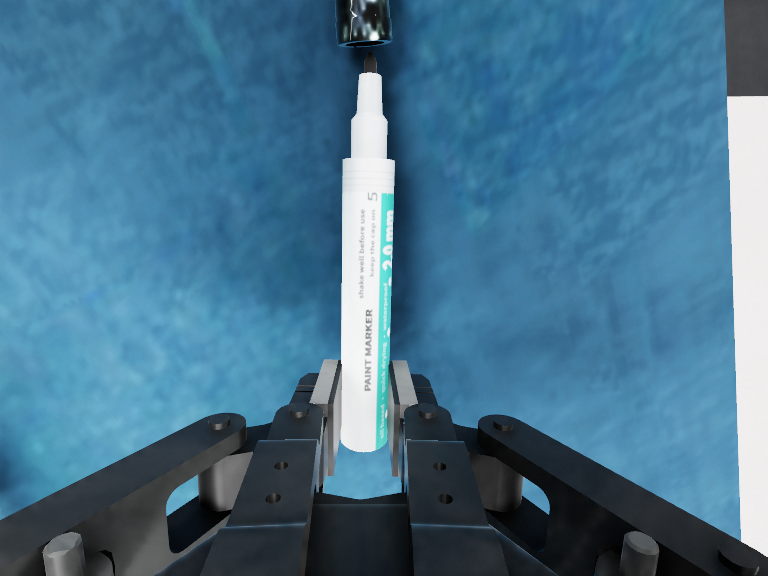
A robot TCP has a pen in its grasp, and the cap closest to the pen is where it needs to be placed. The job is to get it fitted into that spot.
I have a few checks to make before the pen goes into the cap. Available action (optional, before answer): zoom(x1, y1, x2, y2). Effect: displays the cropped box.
zoom(310, 10, 440, 140)
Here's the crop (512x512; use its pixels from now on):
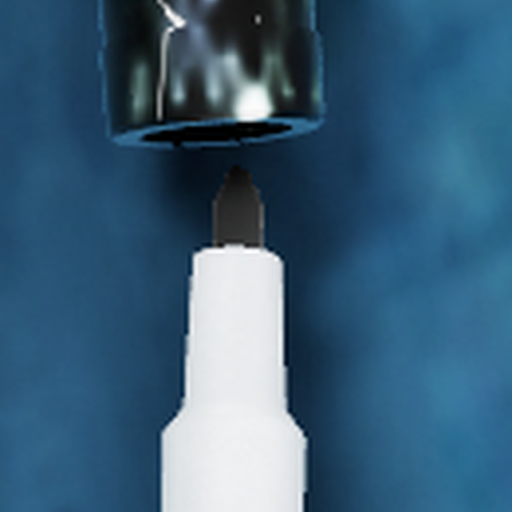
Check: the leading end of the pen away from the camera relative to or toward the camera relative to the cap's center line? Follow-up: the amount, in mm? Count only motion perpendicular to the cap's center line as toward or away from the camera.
Unclear from this view: somewhere between 0.0 mm and 11.0 mm away. A closer look or another angle would help.
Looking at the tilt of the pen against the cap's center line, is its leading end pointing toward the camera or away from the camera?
Away
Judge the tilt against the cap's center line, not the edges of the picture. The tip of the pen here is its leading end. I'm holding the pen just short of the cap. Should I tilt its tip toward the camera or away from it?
Toward the camera.
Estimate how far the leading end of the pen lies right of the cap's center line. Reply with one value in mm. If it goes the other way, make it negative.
1.5
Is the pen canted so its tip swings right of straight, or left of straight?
Right
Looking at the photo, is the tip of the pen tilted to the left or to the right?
To the right.
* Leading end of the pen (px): (238, 169)
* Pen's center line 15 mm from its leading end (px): (235, 375)
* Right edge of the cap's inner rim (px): (292, 127)
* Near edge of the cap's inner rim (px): (214, 123)
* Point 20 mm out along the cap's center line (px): (237, 417)
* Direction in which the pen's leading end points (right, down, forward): [0.02, -0.98, -0.17]
